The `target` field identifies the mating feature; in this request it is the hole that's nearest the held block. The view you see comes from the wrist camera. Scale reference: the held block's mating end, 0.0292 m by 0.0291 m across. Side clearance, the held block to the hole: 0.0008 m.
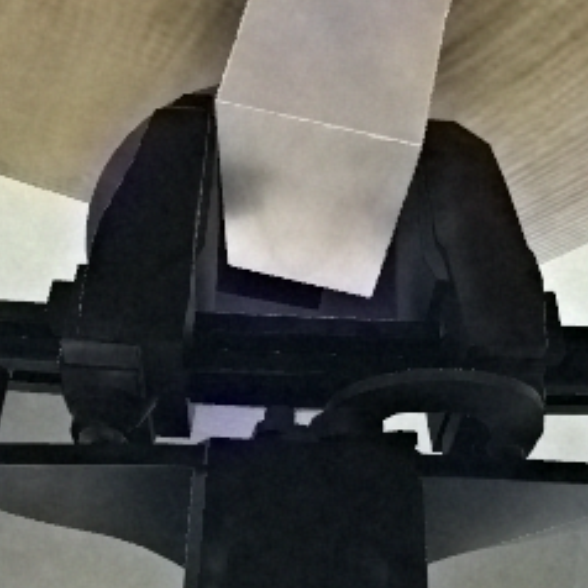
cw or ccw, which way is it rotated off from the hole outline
cw

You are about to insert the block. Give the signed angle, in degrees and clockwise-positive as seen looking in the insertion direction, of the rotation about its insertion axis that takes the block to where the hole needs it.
-2°

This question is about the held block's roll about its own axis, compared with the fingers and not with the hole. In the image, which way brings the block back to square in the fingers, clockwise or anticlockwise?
anticlockwise

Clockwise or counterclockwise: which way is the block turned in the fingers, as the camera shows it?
clockwise

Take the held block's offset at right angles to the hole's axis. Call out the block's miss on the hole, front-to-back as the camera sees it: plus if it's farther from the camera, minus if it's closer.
+2 mm

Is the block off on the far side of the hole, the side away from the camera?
Yes
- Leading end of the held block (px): (315, 216)
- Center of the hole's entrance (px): (257, 226)
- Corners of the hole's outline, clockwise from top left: (201, 149), (344, 174), (318, 310), (167, 281)
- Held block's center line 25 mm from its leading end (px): (322, 159)
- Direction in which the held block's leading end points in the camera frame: [-0.03, 0.40, 0.92]
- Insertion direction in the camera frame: [-0.03, 0.39, 0.92]
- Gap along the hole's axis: 3 mm
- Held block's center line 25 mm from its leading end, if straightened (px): (321, 160)
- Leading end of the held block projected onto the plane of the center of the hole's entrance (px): (314, 222)
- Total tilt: 0°
